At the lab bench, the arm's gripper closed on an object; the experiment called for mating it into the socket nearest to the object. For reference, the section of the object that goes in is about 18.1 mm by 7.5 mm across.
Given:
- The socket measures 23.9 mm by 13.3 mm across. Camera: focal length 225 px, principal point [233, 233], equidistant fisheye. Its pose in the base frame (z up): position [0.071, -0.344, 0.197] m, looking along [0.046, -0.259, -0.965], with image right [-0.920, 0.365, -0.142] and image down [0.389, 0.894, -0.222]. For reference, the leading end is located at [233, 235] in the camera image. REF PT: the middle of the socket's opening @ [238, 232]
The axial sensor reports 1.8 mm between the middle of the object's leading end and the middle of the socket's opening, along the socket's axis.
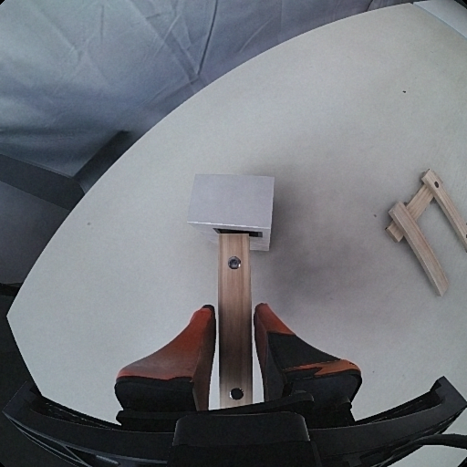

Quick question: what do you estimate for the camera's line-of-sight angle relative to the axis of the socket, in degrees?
78 deg

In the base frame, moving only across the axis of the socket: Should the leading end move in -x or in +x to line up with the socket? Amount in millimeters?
-x, 2.4 mm

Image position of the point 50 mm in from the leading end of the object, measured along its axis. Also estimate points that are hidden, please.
[235, 319]

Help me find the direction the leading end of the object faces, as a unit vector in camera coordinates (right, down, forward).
[-0.01, -0.93, 0.36]

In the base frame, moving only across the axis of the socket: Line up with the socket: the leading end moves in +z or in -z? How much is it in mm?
Can't tell exactly from this view: probably between 5.0 mm -z and 6.0 mm +z. A closer look or another angle would help.

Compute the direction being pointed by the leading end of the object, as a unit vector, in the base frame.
[-0.33, -0.93, -0.14]

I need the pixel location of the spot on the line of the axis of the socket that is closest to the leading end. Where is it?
[238, 235]

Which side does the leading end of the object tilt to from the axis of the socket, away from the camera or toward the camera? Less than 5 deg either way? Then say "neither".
away

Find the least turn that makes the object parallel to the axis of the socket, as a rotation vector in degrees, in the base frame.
[-7, 4, -9]

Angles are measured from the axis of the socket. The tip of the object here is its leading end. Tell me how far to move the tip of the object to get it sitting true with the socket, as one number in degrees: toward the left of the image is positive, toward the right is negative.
-7°

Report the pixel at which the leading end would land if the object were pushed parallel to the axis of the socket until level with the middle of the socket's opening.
[234, 232]

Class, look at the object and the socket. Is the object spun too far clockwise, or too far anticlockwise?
clockwise

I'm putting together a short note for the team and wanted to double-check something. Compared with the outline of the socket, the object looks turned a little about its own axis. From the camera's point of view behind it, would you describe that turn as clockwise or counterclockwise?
Clockwise

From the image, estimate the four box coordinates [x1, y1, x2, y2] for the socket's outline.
[217, 228, 258, 236]

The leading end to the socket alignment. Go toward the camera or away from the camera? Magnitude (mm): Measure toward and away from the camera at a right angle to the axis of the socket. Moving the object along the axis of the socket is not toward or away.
Can't tell exactly from this view: somewhere between 8.0 mm toward and 5.0 mm away. I'd look again from closer, or from another side.

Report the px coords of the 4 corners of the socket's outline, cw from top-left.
[217, 228], [257, 232], [258, 236], [221, 233]
